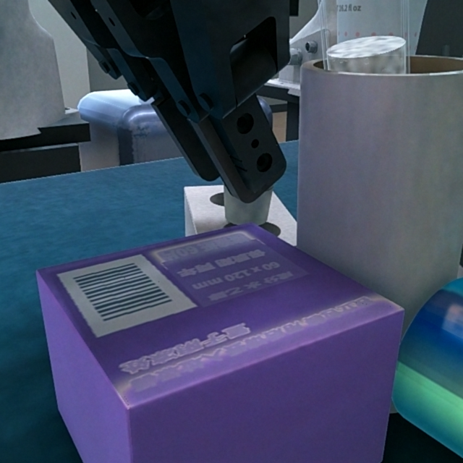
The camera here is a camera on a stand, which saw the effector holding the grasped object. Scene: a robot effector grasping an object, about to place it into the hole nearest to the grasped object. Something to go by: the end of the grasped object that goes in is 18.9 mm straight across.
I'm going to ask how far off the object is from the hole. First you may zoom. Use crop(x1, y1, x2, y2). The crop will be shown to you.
crop(190, 150, 330, 290)
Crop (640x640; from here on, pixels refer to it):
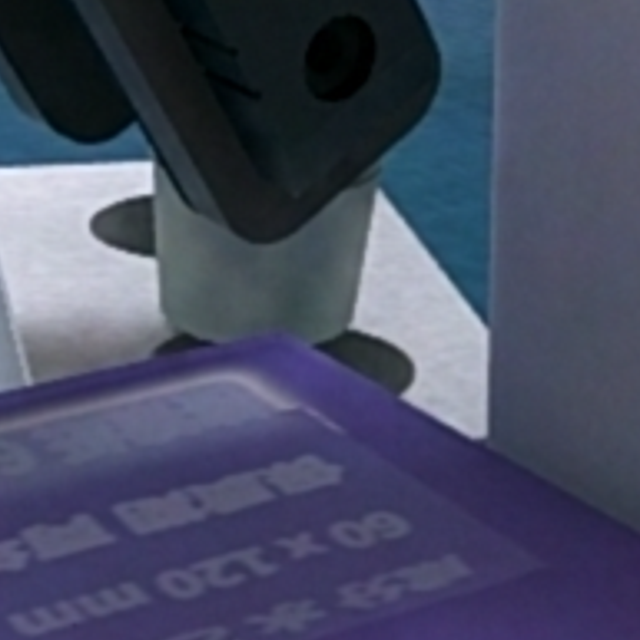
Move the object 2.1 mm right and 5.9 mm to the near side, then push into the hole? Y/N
No. Tilt the object's rear end 3° left and 2° to the far side, pivoting on its bottom. Then make that move, and slide it straight in.
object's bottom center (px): (256, 311)
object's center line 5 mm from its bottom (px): (259, 257)
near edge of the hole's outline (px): (279, 420)
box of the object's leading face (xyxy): [157, 275, 355, 351]
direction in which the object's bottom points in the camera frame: [-0.05, 0.91, 0.41]
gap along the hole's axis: 2.8 mm
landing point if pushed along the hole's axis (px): (255, 342)
